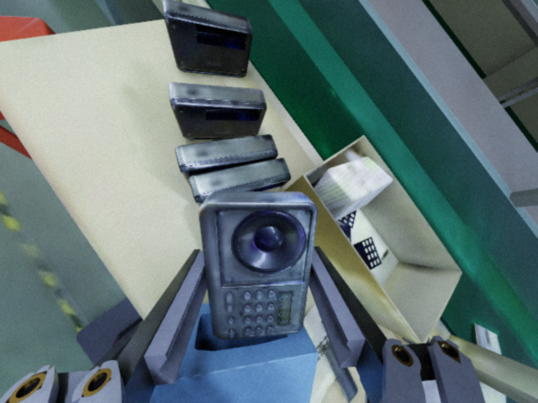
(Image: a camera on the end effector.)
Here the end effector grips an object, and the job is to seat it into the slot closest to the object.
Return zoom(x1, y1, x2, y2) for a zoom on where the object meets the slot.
zoom(70, 150, 320, 400)
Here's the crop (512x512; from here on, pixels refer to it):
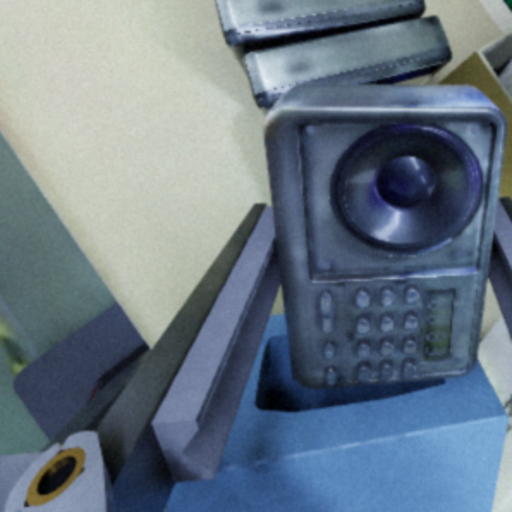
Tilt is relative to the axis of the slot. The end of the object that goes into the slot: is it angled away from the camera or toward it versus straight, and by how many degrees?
Away from the camera, 12°
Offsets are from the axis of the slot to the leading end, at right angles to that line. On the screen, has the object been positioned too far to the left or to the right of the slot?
It has been positioned too far to the right.
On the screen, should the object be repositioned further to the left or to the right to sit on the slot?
It should be repositioned further to the left.
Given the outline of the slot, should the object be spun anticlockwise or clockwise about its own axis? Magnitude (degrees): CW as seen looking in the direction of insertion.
9 deg anticlockwise
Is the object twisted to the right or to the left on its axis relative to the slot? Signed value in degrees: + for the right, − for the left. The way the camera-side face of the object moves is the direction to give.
-9
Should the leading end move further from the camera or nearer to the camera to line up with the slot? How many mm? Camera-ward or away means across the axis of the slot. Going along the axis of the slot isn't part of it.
1.4 mm nearer
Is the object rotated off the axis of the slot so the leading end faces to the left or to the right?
Right
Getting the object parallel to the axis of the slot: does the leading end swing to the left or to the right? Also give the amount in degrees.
6 deg left
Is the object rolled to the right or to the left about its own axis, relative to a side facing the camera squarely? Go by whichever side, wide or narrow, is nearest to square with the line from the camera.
Right
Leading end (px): [385, 349]
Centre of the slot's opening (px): [354, 361]
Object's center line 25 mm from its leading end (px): [385, 303]
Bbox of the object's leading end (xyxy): [304, 316, 464, 391]
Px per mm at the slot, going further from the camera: 2.2
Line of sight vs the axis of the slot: 45 deg
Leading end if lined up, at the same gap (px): [356, 348]
